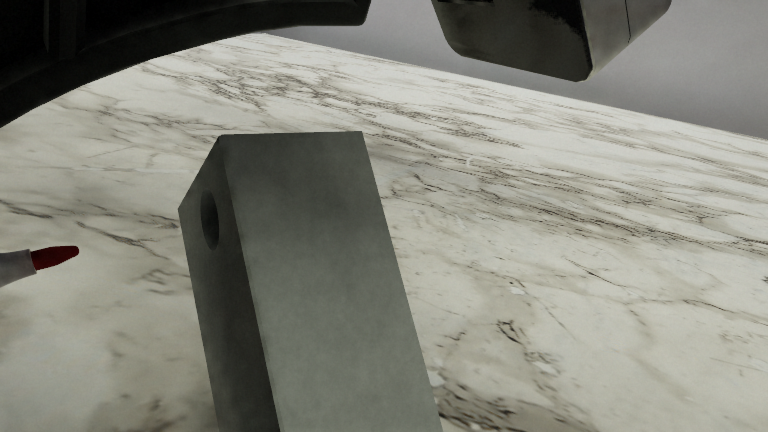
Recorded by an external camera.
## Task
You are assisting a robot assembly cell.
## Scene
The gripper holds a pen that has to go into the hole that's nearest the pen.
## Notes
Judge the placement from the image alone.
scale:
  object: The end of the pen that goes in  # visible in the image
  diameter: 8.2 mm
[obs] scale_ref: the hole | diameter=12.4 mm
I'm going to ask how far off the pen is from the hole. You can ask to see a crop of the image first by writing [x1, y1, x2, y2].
[0, 82, 350, 432]
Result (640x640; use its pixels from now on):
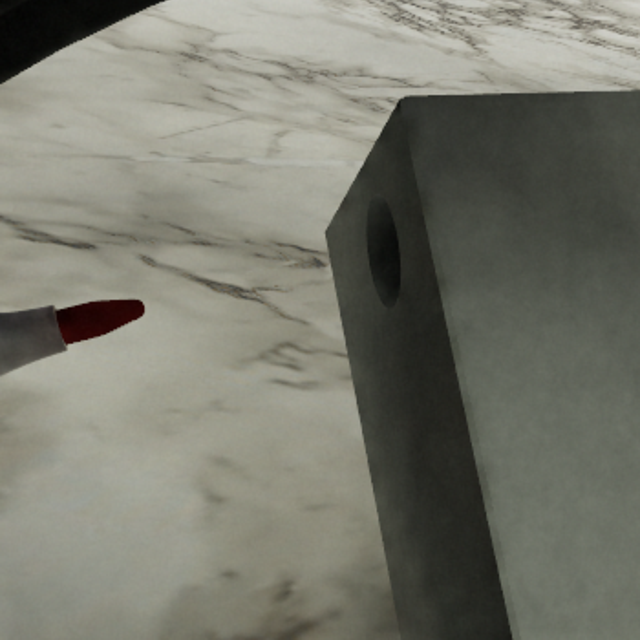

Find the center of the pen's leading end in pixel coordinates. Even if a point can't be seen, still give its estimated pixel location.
[144, 306]

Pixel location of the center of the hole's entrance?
[382, 251]

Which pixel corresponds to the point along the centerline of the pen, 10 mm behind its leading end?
[22, 337]

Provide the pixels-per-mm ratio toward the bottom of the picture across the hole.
9.3

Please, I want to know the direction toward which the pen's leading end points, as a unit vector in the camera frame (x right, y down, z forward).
[0.85, -0.25, 0.45]

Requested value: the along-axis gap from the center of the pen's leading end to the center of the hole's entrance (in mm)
22.9 mm

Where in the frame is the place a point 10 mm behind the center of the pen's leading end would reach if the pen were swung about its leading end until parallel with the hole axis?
[18, 321]

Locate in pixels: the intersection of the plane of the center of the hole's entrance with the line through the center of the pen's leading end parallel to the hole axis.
[385, 277]

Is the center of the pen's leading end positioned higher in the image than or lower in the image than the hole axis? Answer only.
lower

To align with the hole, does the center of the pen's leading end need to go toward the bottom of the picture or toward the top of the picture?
up

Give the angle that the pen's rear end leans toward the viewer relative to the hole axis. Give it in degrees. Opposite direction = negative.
-5

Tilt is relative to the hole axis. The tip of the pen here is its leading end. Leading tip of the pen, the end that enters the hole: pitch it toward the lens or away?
Away
